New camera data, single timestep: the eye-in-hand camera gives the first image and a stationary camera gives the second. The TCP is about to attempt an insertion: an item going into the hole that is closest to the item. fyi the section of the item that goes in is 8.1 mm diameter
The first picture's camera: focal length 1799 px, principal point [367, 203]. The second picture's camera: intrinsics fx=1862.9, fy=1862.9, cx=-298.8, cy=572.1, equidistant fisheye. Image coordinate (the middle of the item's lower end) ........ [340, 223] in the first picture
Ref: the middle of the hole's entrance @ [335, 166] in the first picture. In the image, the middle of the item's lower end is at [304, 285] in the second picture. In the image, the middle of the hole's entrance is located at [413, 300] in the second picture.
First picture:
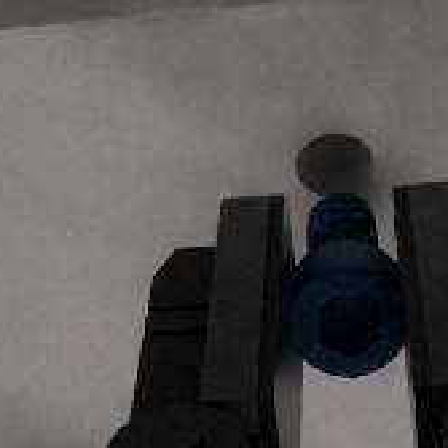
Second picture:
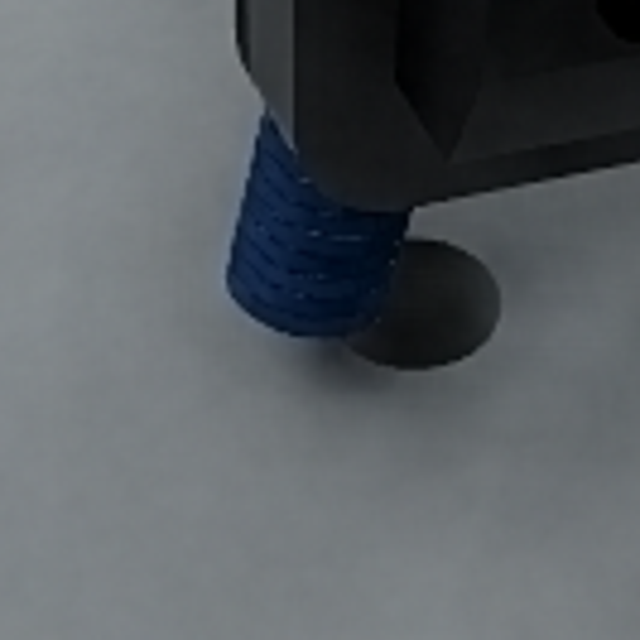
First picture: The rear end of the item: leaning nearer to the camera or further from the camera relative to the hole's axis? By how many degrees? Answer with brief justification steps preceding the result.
If it were straight, the item would be seen about 38° from end-on
It's seen about 22° from end-on
Its rear end leans 38 - 22 = 16° nearer to the camera, so its leading end points further from the camera
Final answer: 16° nearer
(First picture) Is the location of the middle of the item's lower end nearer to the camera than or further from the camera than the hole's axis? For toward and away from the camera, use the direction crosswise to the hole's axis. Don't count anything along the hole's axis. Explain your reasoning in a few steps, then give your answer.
The first picture: leading end at [340, 223], hole at [335, 166]
The second picture: leading end at [304, 285], hole at [413, 300]
Let g be the gap along the axis, d the offset away from the first picture's camera, and s the offset to the right in the first picture
s ≈ 0.1 mm
In the first picture it looks 6.7 mm out along the axis: 0.59 g + 0.8 d = 6.7
In the second picture it looks 0.8 mm out along the axis: 0.68 g - 0.25 d - 0.69 s = 0.8
Solving: g = 3.4 mm, d = 5.8 mm
Final answer: further
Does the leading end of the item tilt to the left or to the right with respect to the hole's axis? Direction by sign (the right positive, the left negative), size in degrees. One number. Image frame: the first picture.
0
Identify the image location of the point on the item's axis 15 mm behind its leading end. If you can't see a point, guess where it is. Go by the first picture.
[345, 273]
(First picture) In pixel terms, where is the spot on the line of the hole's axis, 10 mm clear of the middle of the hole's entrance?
[339, 218]
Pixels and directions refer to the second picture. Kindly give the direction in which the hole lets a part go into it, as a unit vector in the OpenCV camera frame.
[0.30, 0.57, 0.76]
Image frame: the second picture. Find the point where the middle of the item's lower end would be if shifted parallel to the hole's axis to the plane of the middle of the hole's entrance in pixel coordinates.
[308, 332]
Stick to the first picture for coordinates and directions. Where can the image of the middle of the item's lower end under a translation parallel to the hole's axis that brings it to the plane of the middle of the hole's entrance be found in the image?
[339, 205]
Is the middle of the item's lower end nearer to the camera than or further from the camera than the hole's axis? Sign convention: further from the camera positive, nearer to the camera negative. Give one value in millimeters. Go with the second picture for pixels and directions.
-1.9
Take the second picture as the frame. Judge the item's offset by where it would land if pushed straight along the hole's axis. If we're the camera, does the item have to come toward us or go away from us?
away from us
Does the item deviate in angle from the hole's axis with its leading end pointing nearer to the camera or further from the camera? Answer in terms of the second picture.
nearer
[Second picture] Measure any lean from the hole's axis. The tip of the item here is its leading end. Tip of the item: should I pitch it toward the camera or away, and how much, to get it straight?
Away, 5°
